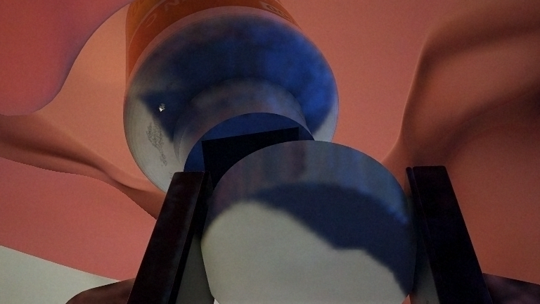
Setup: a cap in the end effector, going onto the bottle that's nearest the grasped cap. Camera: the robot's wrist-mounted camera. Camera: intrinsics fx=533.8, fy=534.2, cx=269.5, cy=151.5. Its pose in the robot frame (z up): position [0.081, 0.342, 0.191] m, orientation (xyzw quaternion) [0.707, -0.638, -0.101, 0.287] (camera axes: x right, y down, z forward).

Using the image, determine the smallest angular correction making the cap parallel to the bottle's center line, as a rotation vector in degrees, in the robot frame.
[16, 4, 0]

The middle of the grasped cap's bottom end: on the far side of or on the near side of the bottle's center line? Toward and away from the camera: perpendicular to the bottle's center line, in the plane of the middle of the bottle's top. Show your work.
Leading end at [307, 224], bottle at [253, 174]
Gap along the axis ≈ 18.4 mm
Pushed straight on, it lands at [284, 171]
Its miss has a component of 8.9 px to the far side
Scale that way ≈ 3.55 px/mm
Offset = 8.9 / 3.55 = 2.5 mm
So: Far side

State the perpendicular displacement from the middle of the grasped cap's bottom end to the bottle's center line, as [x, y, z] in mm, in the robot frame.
[-0.8, 7.1, 0.0]

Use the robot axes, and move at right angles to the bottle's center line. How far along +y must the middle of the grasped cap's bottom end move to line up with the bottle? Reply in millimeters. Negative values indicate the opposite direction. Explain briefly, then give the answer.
Move right ≈ -6.7 mm, along [0.46, -0.89, 0.00]
Move to the far side ≈ -2.5 mm, along [-0.89, -0.46, 0.00]
y: -6.7 × -0.89 + -2.5 × -0.46 = 7.1 mm
So: 7.1

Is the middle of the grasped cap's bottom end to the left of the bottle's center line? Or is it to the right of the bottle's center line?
Right

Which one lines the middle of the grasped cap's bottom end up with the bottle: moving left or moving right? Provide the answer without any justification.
Left

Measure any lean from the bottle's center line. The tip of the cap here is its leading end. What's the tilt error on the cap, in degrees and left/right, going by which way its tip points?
16° right

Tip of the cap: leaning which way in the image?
Right

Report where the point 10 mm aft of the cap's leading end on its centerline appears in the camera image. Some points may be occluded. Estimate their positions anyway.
[307, 261]

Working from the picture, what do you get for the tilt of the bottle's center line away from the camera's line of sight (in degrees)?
37

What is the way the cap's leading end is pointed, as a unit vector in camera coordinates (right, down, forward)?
[0.06, -0.56, 0.82]

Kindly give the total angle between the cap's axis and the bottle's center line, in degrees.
16
